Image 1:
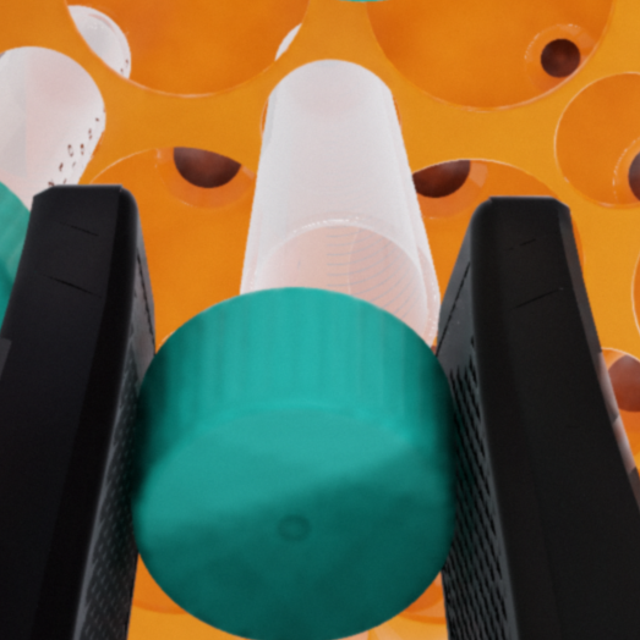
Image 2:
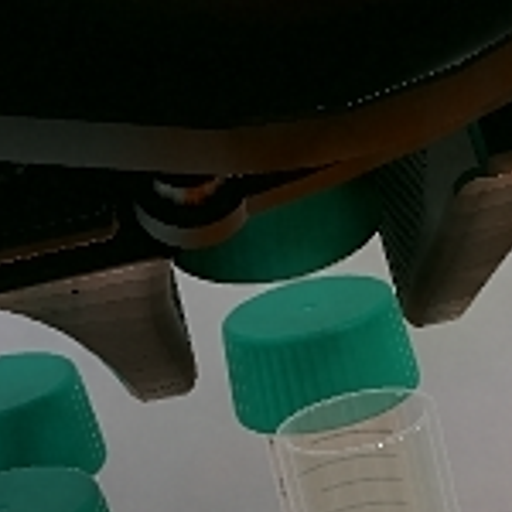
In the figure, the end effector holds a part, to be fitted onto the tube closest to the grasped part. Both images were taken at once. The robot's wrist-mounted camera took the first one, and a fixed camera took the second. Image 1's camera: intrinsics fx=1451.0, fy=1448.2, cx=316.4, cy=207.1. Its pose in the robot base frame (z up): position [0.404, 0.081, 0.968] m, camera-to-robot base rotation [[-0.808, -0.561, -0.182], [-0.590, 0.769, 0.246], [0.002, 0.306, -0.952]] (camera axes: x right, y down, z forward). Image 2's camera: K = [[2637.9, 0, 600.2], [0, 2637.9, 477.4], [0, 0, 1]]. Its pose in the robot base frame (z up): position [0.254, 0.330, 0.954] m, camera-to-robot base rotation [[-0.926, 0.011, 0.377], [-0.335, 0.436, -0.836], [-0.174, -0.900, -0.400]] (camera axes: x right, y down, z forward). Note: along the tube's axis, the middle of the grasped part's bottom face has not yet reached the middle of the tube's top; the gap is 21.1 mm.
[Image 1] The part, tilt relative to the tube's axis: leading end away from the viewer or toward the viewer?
Toward
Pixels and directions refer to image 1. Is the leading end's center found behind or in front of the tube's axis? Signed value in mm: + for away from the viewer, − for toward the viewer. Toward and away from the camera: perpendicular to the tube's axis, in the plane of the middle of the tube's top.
-0.4
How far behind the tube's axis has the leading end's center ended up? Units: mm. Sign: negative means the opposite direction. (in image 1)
-0.4
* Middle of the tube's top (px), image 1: (339, 308)
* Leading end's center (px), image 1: (295, 418)
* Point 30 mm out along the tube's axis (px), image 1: (347, 488)
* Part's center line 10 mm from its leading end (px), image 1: (294, 517)
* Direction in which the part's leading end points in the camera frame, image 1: [0.00, -0.48, 0.88]
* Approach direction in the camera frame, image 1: [0.00, -0.31, 0.95]
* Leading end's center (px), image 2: (275, 229)
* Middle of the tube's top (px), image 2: (355, 420)
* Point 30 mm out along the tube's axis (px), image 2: (289, 135)
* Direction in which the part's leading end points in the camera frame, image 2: [0.12, 0.82, 0.56]
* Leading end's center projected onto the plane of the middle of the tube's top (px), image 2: (322, 427)
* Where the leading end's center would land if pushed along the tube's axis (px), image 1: (298, 303)
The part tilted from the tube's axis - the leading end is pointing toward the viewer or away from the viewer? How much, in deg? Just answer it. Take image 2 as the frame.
Away, 11 degrees
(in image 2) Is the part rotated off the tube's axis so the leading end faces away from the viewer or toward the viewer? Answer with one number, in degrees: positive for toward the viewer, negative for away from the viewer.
-11
